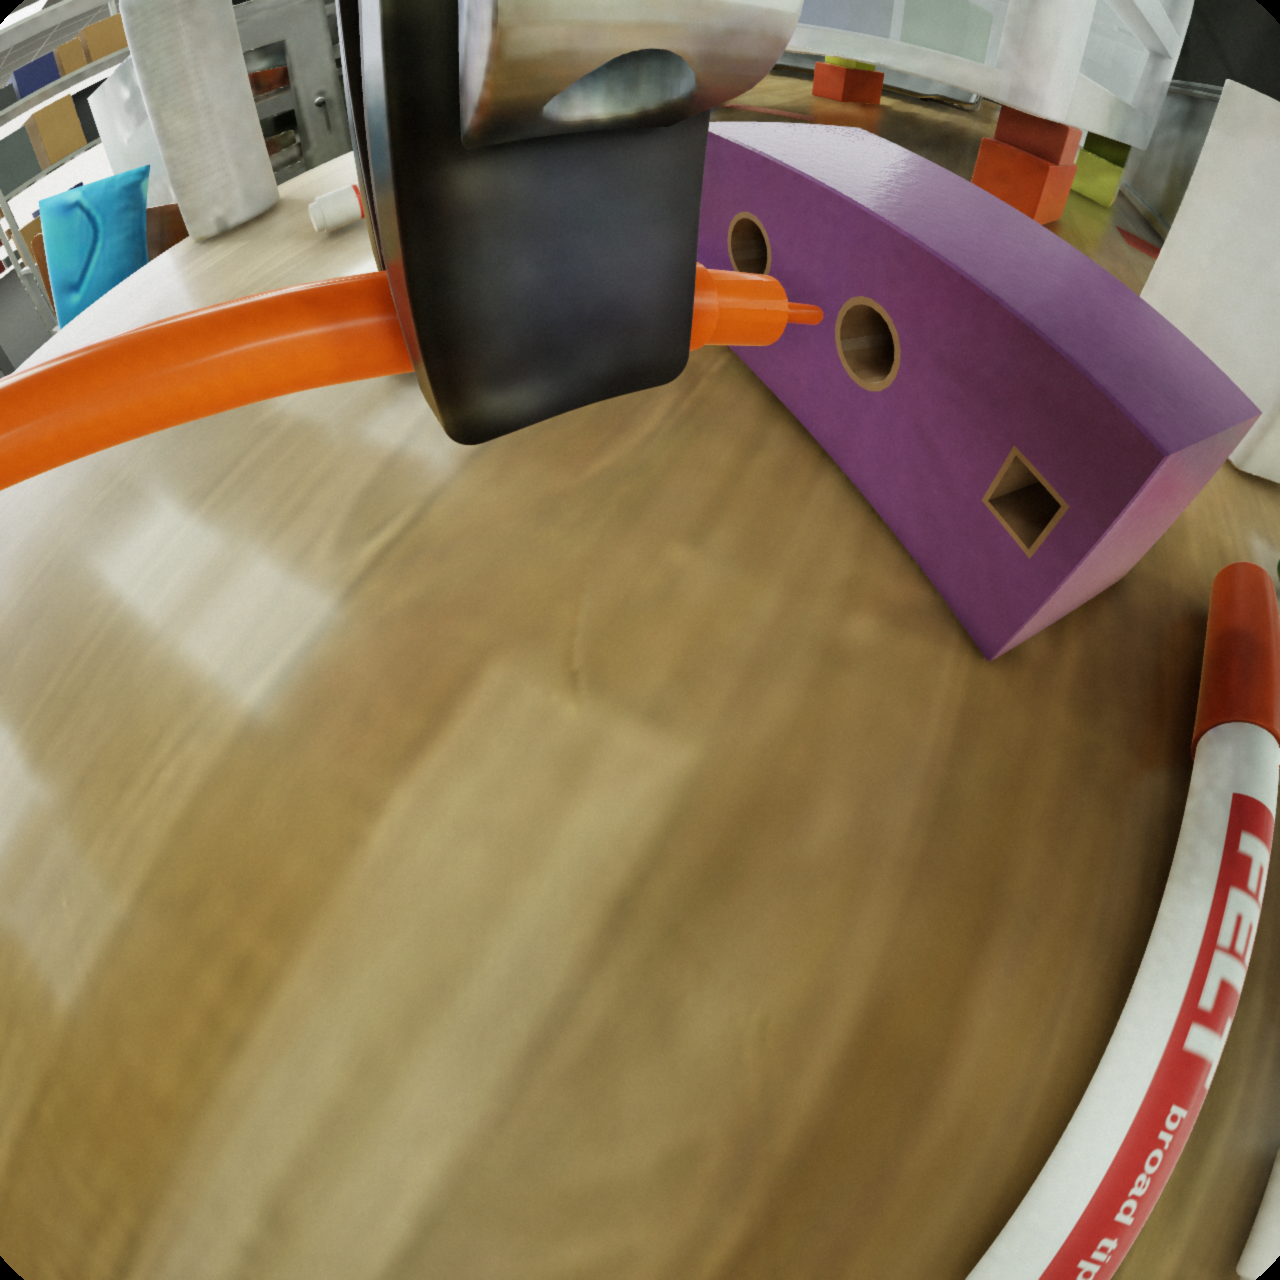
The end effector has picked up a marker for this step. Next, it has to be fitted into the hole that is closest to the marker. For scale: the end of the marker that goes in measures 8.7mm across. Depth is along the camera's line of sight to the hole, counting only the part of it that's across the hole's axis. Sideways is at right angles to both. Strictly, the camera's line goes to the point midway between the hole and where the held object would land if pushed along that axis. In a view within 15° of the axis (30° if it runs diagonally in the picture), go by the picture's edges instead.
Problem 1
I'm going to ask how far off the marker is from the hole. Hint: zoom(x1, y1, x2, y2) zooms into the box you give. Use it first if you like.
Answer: zoom(620, 100, 970, 450)
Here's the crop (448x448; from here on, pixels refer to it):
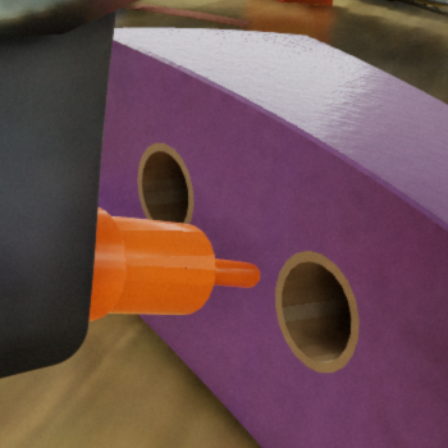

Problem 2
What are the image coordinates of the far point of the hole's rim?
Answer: [283, 315]

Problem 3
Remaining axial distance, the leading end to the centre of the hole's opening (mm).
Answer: 8.4 mm

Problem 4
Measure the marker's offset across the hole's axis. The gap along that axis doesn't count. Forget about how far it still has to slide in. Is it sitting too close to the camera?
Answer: Yes

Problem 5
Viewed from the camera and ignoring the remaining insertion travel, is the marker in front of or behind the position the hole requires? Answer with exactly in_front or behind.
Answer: in_front

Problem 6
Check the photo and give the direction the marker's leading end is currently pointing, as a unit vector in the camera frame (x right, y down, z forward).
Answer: [0.86, -0.27, 0.43]

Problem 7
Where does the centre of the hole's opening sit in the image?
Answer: [315, 312]

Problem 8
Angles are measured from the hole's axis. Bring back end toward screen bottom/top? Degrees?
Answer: Toward screen bottom, 9°

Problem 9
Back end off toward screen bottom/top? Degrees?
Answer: Toward screen top, 9°

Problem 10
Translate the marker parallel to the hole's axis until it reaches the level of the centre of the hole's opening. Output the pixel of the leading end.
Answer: [319, 268]

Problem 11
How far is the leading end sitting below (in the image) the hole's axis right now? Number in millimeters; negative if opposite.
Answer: -4.6

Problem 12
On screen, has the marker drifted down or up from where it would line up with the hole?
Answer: Up

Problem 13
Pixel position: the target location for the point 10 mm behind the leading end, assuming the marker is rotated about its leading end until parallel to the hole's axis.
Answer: [170, 289]

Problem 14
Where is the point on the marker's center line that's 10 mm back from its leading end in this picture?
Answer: [180, 269]

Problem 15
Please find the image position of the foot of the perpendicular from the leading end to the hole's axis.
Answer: [253, 322]

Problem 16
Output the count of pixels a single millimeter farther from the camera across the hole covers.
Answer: 6.0

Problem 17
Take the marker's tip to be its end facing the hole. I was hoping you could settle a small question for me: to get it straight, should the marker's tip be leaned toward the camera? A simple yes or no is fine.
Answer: Yes

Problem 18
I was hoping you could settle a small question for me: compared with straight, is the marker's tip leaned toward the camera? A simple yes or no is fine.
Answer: No

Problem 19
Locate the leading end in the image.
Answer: [256, 275]
